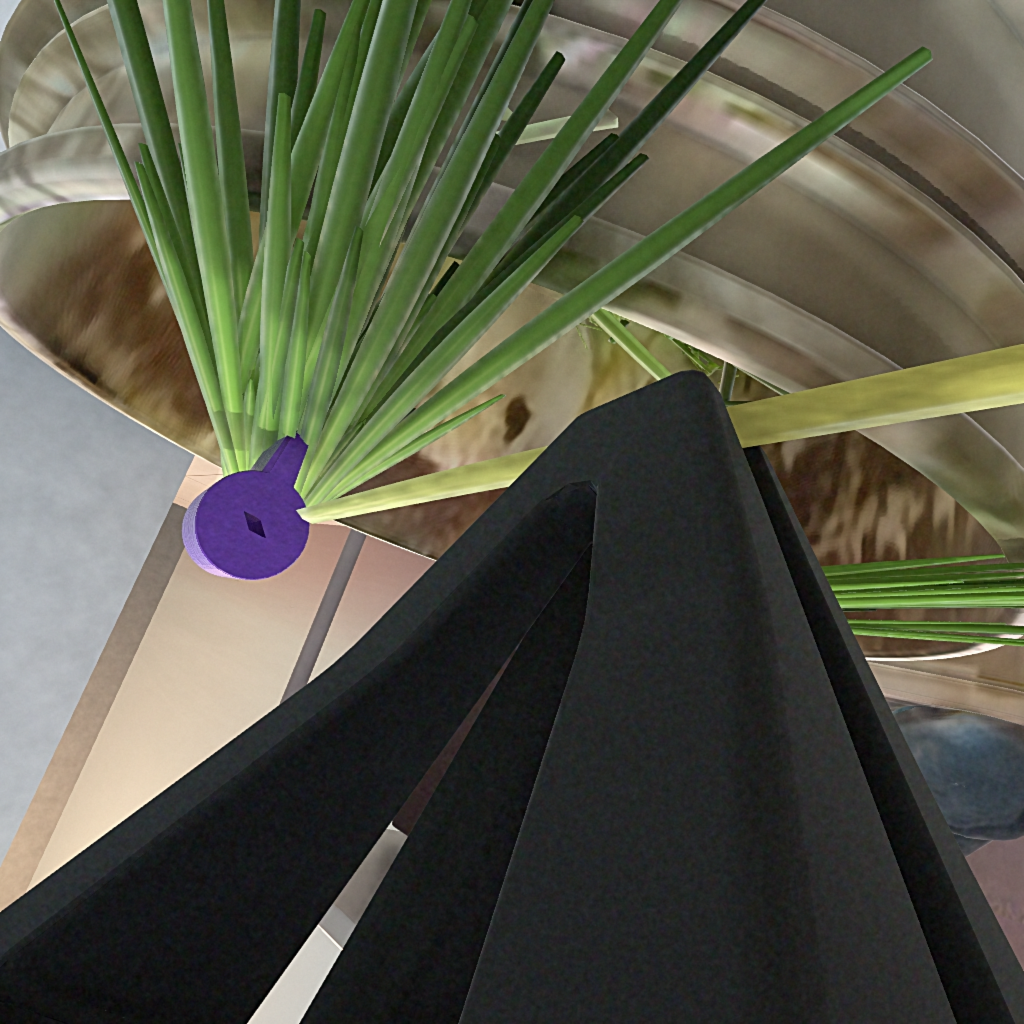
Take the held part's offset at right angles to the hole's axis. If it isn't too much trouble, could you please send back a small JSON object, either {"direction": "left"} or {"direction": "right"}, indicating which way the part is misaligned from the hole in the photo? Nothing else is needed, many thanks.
{"direction": "right"}

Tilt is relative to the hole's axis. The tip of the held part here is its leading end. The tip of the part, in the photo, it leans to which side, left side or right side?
left
